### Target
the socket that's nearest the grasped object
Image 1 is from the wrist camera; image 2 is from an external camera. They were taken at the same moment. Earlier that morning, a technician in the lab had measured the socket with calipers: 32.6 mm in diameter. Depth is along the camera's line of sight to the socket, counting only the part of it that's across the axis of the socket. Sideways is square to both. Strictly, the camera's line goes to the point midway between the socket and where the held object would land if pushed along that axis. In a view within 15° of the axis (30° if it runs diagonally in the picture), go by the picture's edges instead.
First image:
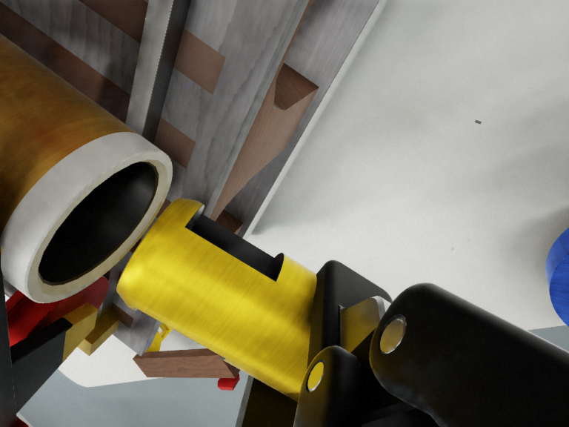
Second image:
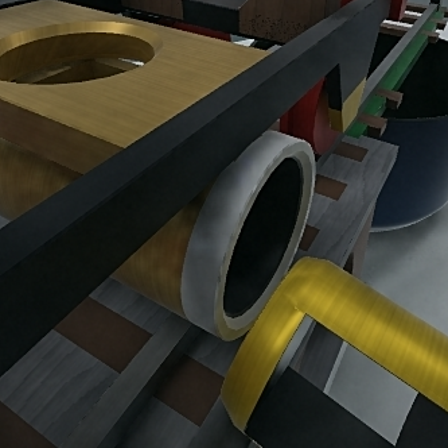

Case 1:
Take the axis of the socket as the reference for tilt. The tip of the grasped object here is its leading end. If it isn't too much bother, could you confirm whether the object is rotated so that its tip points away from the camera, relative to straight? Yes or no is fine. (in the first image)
No

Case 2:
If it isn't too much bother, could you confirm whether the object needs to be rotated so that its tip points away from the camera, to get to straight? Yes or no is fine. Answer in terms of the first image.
Yes

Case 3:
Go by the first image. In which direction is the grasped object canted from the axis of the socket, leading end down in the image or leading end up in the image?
Down

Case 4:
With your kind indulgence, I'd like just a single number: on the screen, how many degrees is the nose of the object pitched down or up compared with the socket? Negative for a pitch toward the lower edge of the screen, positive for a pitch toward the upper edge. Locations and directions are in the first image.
-6°

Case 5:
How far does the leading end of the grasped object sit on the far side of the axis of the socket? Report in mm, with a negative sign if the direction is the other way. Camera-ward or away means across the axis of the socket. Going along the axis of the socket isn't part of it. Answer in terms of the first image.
15.0

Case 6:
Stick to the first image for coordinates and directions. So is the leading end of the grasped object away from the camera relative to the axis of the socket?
Yes
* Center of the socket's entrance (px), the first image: (109, 227)
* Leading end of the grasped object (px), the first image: (149, 243)
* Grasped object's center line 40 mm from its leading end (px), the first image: (278, 318)
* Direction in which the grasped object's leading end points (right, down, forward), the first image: [-0.84, -0.53, -0.12]
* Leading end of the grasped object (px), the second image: (266, 322)
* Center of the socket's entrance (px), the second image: (273, 236)
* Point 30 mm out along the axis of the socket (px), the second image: (422, 301)
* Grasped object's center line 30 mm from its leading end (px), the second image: (413, 429)
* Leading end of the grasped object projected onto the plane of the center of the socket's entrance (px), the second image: (244, 310)
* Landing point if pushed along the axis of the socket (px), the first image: (134, 232)

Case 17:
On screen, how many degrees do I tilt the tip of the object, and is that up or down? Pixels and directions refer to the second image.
8°, down
